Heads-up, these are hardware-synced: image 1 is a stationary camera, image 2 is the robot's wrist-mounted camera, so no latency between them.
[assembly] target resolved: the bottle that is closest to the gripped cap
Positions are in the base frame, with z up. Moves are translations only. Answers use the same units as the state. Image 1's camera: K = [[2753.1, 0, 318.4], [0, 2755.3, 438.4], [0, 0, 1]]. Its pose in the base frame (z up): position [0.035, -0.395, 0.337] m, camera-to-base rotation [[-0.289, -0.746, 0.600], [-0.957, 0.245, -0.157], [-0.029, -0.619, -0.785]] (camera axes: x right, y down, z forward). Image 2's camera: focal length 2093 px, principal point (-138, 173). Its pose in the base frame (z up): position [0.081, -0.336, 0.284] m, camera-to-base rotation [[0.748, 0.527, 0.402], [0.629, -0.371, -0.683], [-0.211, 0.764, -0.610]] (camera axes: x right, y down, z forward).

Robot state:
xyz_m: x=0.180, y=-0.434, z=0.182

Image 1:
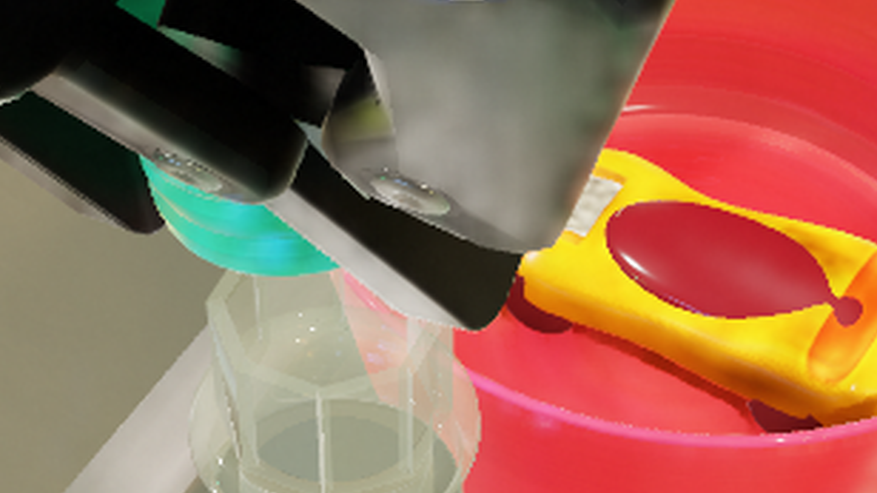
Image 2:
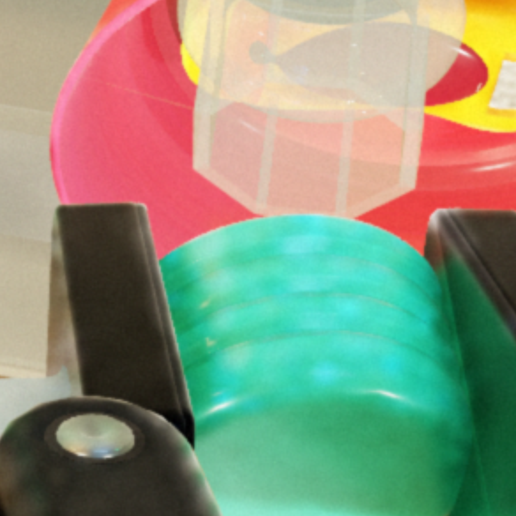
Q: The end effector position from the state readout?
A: x=0.180, y=-0.434, z=0.182

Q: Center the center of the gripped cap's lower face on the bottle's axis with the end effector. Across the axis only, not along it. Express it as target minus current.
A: x=0.002, y=-0.001, z=0.000
